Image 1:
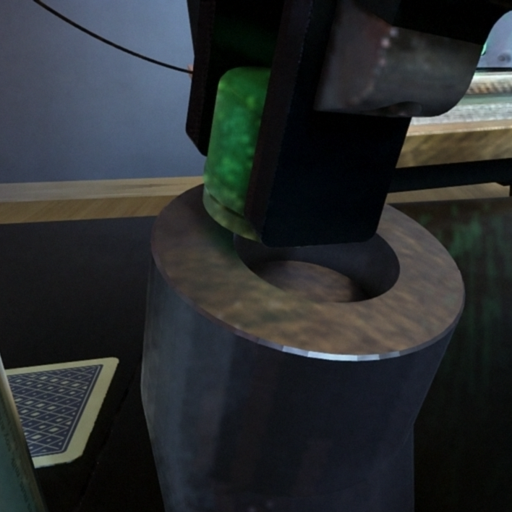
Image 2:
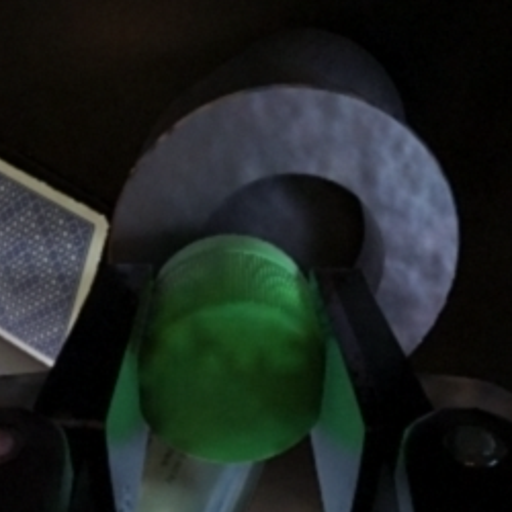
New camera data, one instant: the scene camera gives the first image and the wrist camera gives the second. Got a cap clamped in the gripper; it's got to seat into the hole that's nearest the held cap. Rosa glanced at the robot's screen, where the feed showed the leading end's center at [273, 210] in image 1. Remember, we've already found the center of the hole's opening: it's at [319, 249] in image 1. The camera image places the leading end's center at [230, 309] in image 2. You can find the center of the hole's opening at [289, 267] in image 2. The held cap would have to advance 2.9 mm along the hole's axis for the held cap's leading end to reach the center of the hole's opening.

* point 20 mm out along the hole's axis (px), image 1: [344, 150]
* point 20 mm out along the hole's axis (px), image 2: [307, 334]
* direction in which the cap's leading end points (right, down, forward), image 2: [0.04, -0.31, 0.95]
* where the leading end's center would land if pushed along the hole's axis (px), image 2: [229, 300]
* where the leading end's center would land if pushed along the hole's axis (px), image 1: [270, 223]
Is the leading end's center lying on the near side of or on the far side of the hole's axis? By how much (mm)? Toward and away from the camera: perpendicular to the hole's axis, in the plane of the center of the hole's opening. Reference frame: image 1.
far side, 5.0 mm
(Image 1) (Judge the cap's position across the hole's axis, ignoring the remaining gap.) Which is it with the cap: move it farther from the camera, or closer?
Move it closer to the camera, 5.0 mm.
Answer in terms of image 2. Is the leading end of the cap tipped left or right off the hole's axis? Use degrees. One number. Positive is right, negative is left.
0
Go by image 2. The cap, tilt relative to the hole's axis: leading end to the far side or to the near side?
far side
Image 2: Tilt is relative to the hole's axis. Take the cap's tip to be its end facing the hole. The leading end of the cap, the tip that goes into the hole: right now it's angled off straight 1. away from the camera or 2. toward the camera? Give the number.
1
